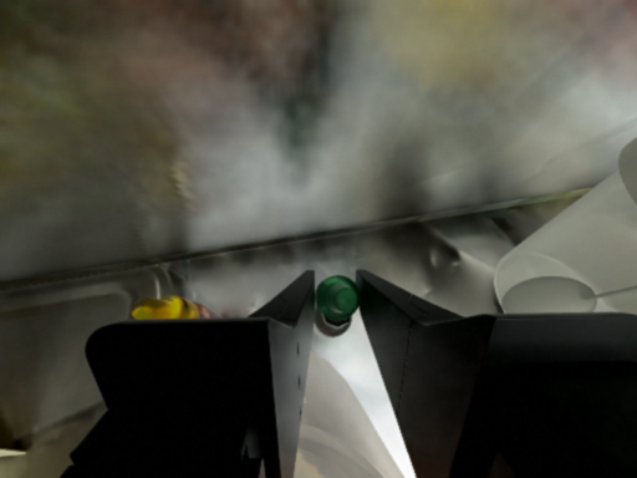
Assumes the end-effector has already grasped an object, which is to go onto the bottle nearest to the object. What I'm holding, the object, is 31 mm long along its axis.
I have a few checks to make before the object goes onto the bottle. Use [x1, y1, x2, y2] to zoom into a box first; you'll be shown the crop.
[260, 230, 390, 360]
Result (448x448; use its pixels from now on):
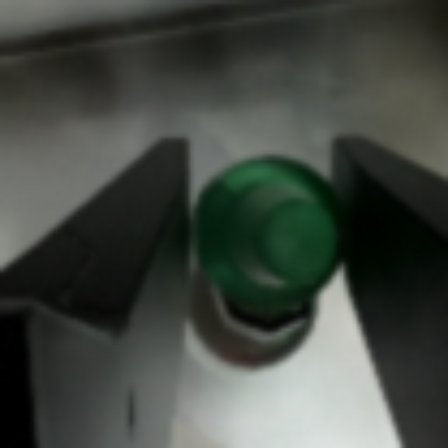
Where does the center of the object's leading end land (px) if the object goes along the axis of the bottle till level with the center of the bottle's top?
(256, 236)
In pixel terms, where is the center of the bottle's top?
(266, 276)
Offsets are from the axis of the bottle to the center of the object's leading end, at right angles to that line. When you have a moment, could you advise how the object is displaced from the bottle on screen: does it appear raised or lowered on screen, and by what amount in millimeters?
Raised, 6 mm
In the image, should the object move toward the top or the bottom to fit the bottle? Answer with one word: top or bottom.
bottom
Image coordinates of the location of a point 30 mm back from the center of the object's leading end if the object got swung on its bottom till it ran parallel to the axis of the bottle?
(281, 163)
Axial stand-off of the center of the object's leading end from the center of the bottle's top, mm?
Hard to tell when looking along the axis: roughly 0 to 9 mm. A side view would help.
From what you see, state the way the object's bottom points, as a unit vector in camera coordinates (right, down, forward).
[-0.01, 0.22, 0.97]
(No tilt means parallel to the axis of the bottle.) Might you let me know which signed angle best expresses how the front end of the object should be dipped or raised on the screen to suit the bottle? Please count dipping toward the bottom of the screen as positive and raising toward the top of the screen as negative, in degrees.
+15°
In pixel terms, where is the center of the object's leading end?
(259, 227)
